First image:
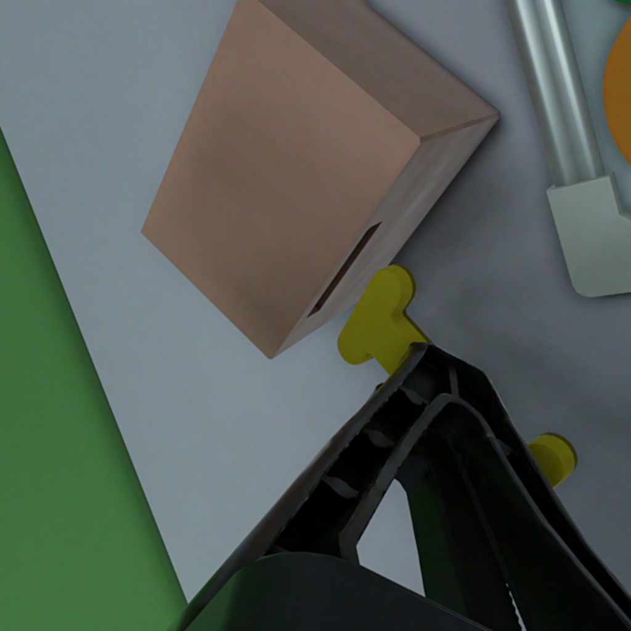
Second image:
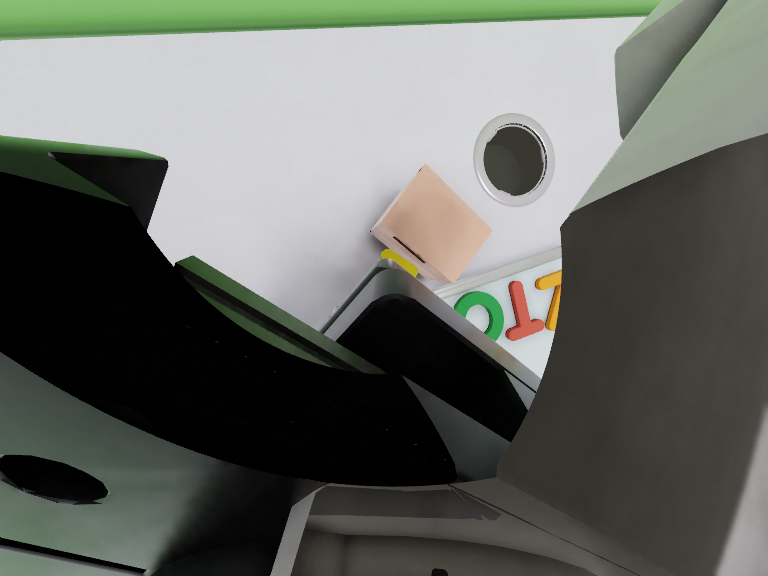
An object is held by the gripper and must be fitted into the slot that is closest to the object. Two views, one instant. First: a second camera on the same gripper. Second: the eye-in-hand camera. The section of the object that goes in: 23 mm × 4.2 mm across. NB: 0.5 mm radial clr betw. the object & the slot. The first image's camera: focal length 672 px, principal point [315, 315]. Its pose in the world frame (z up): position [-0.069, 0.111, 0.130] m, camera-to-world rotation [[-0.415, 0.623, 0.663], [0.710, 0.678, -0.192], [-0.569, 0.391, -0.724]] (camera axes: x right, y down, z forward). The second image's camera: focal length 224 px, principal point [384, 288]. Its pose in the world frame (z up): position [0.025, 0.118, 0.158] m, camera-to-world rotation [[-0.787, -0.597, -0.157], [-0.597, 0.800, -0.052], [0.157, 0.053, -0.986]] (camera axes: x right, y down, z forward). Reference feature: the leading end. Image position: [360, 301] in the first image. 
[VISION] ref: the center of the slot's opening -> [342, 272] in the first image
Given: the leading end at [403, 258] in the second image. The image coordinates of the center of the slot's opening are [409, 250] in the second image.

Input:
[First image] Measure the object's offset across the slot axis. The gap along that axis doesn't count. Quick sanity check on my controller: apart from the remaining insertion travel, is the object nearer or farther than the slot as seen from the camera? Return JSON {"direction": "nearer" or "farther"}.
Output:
{"direction": "nearer"}
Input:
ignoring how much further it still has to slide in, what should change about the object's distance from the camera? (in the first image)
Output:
make it farther
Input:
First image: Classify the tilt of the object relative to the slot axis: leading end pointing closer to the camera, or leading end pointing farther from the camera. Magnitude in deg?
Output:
farther, 10 degrees
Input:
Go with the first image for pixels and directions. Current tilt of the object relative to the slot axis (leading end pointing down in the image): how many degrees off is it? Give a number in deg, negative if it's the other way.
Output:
-5
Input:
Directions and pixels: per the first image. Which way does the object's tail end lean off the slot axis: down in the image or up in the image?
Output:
down
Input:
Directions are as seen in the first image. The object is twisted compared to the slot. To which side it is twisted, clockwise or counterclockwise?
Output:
Counterclockwise
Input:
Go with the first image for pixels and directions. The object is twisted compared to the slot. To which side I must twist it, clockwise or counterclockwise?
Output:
Clockwise
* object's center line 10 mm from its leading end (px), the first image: [396, 342]
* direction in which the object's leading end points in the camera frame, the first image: [-0.60, -0.71, 0.36]
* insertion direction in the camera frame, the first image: [-0.71, -0.68, 0.19]
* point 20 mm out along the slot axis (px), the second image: [388, 278]
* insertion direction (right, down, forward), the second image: [0.60, -0.80, 0.05]
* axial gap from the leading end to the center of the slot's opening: 6.5 mm
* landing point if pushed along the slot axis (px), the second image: [409, 249]
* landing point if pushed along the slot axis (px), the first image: [335, 278]
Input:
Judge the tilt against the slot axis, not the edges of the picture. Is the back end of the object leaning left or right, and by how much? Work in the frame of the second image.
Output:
Right, 4°
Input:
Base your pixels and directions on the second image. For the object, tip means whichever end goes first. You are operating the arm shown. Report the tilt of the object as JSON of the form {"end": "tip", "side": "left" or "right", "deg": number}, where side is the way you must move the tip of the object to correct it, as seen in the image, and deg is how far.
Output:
{"end": "tip", "side": "right", "deg": 4}
